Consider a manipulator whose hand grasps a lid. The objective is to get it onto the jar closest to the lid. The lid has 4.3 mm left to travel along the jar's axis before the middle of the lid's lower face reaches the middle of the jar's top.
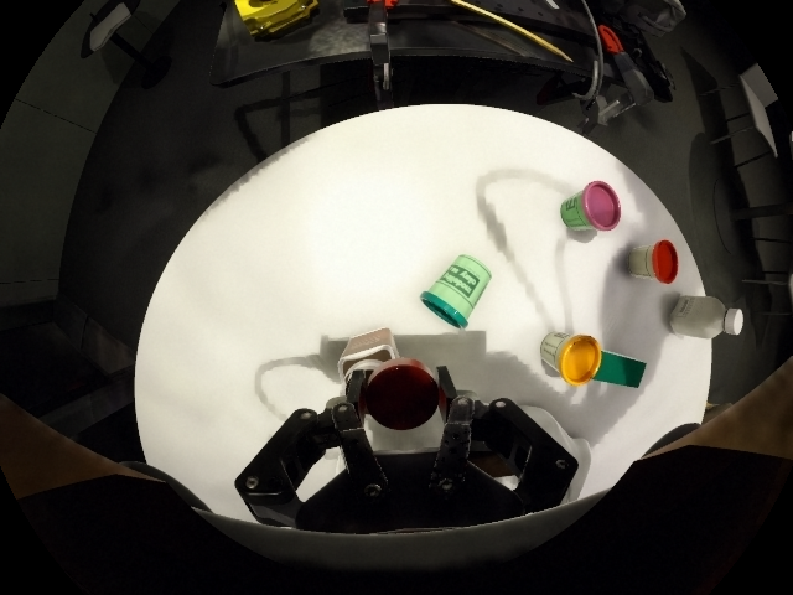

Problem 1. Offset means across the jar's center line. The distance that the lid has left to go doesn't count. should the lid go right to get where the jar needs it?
no
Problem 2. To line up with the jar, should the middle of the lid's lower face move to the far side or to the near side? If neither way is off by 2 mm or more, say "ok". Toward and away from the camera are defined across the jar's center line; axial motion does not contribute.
far side
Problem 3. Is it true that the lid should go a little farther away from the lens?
Yes
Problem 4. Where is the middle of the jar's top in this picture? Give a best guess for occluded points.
(370, 393)
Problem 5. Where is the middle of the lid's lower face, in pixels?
(401, 390)
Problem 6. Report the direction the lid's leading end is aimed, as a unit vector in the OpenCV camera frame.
[-0.02, -0.10, 1.00]
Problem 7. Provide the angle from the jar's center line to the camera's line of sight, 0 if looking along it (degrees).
23
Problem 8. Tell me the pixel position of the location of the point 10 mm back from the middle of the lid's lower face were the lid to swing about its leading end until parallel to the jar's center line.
(402, 396)
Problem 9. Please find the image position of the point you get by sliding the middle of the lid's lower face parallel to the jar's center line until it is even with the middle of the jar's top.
(401, 387)
